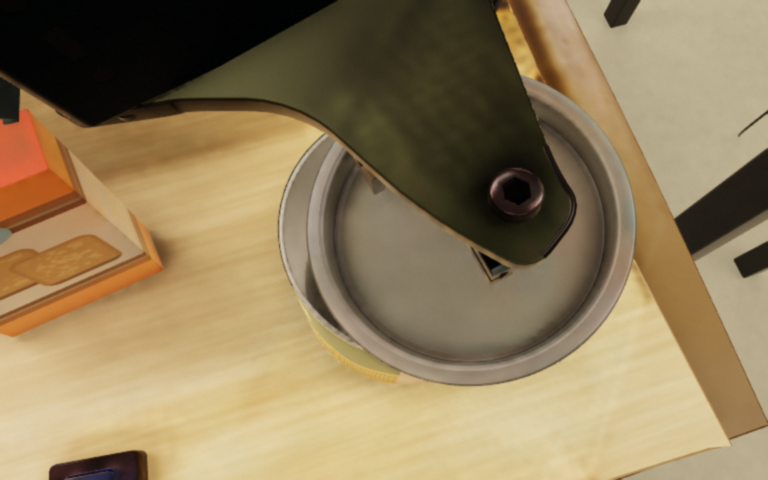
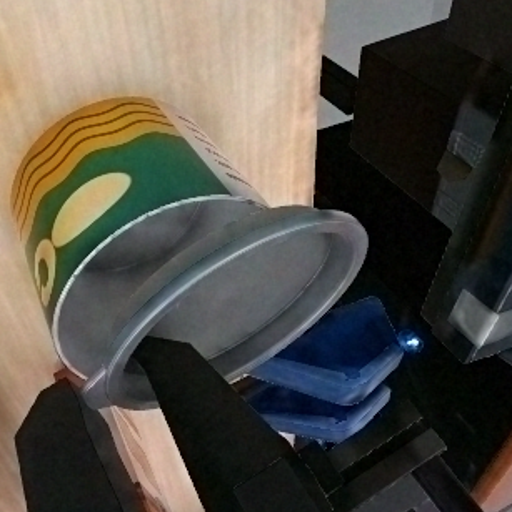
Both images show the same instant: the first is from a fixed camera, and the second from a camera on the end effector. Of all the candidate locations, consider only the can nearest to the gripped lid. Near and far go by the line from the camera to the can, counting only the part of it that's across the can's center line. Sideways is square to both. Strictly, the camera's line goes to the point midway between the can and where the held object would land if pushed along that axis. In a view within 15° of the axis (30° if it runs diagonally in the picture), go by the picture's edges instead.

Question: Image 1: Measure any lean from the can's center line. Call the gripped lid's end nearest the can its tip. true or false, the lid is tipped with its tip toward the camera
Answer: false
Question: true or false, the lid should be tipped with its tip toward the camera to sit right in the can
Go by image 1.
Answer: true
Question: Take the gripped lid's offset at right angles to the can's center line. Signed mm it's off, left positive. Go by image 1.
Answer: -11 mm
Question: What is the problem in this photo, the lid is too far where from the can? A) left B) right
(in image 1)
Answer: B
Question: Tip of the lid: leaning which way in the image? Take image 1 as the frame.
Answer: Right
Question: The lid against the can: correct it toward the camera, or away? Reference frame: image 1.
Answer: away
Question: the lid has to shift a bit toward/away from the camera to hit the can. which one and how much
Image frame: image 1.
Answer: away, 1 mm
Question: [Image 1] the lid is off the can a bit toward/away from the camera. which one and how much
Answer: toward, 1 mm
